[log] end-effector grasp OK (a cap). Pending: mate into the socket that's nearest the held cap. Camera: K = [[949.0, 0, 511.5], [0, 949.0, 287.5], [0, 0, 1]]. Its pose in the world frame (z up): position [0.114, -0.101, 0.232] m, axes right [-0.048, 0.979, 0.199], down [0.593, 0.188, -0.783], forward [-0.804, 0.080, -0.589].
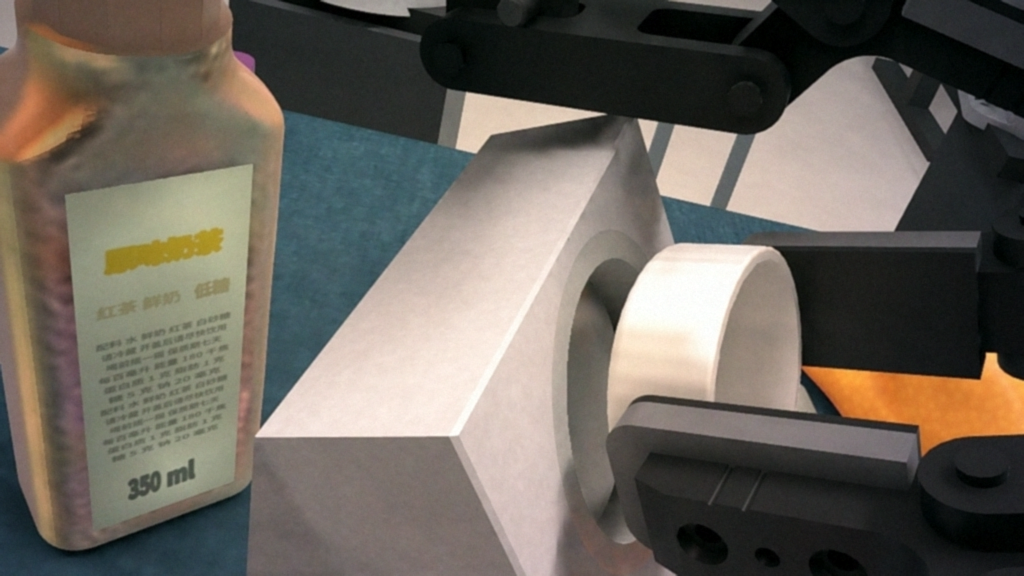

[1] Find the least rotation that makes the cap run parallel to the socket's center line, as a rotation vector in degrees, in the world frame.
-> [3, -6, 8]
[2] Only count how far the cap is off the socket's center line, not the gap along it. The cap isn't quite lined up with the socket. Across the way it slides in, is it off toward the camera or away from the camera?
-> away
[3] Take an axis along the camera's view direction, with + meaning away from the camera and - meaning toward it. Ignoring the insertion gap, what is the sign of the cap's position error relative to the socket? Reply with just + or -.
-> +
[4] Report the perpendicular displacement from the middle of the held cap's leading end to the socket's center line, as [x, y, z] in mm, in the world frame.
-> [3.5, 0.2, -2.2]
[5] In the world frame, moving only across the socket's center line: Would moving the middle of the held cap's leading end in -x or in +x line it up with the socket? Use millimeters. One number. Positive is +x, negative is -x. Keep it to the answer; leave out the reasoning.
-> +3.5
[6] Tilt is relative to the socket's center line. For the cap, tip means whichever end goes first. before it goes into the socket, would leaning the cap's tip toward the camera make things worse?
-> no
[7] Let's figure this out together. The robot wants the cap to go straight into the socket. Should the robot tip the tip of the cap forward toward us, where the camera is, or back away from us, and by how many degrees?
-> Forward toward us, 5 degrees.
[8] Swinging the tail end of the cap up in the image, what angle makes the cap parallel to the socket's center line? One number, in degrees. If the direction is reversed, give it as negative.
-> +9
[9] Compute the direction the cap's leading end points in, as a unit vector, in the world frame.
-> [-0.45, -0.79, -0.43]
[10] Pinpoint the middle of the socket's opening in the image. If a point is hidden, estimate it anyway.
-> (626, 398)
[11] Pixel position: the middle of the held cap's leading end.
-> (663, 371)
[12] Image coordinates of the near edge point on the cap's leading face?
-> (603, 369)
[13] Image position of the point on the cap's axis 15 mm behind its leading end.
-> (757, 384)
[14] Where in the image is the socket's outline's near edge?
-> (566, 402)
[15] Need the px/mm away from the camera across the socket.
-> 2.3
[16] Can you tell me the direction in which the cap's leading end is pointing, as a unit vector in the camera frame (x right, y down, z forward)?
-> [-0.83, -0.08, 0.55]
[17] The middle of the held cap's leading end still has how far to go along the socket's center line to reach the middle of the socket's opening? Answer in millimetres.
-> 5.9 mm
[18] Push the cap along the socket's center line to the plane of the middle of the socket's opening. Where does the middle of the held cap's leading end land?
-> (628, 372)
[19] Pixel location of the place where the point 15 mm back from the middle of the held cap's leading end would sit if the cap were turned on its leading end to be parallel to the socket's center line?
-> (759, 367)
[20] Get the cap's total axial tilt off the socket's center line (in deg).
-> 10°
